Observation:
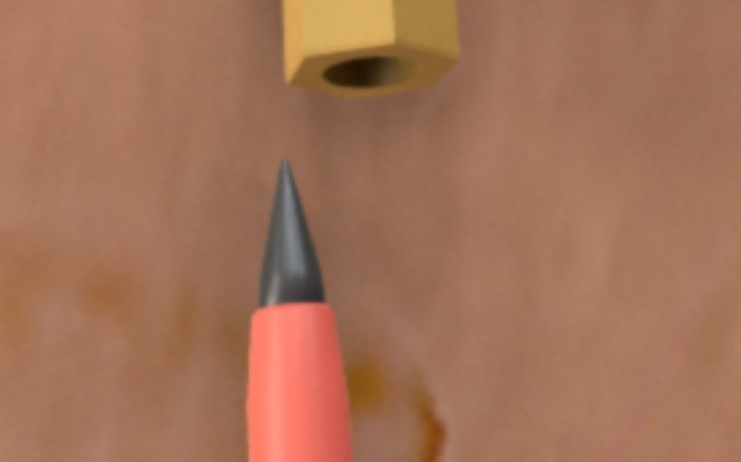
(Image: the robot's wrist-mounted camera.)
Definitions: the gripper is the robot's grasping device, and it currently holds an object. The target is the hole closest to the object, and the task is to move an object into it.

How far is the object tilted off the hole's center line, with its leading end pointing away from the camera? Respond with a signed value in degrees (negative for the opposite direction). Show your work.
Leading end at (284, 160)
20 mm back along its center line: (296, 383)
If it were straight, that would be at (292, 384)
The difference has a component of 0.2 px away from the camera
At about 1.41 px/mm, that's 0.2 / 1.41 = 0.1 mm
Its back end leans asin(0.1 / 20) = 0° that way
So: 0
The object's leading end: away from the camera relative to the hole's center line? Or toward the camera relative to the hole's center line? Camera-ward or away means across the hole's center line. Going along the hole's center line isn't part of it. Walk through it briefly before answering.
Leading end at (284, 160), hole at (371, 72)
Gap along the axis ≈ 9.4 mm
Pushed straight in, it lands at (281, 64)
Its miss has a component of 12.8 px toward the camera
Scale that way ≈ 3.22 px/mm
Offset = 12.8 / 3.22 = 4.0 mm
So: Toward
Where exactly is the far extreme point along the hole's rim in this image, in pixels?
(371, 87)
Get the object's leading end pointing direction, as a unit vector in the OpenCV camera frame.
[-0.08, -0.92, 0.39]
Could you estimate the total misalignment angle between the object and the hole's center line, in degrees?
1 degree
